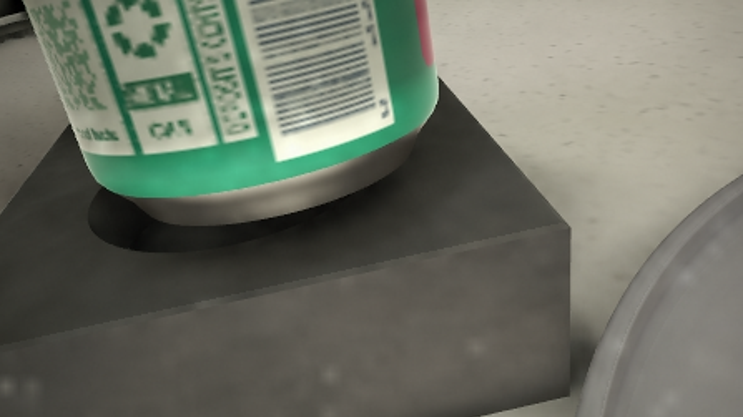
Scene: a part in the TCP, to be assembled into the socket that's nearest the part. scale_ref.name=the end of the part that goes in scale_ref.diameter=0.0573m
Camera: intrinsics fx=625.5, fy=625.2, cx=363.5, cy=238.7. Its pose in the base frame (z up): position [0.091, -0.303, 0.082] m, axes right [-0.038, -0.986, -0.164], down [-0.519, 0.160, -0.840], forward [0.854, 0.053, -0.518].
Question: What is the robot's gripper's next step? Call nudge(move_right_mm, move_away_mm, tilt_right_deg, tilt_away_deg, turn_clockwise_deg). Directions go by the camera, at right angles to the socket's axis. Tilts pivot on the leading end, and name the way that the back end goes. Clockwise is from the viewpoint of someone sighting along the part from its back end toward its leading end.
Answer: nudge(-7.4, 16.8, 0, -7, 0)
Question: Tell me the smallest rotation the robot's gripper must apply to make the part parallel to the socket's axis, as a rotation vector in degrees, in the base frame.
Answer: [1, -7, 0]
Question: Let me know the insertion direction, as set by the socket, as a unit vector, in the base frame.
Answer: [0.00, 0.00, -1.00]
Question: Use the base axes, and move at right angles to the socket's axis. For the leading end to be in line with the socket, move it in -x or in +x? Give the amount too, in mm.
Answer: +x, 15 mm
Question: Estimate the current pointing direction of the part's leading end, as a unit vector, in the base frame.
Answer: [-0.12, -0.02, -0.99]
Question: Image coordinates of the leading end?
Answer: [280, 170]
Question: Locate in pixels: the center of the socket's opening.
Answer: [238, 170]
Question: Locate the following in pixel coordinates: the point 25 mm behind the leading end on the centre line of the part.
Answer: [241, 19]
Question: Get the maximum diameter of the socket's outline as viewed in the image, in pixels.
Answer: 305 px
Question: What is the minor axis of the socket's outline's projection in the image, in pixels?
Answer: 118 px
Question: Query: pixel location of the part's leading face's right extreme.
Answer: [410, 137]
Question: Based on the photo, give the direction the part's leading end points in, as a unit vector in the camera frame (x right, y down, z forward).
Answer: [0.19, 0.89, 0.41]
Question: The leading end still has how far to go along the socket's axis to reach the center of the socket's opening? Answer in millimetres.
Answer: 5 mm
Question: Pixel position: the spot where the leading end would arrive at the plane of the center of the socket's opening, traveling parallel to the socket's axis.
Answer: [286, 195]
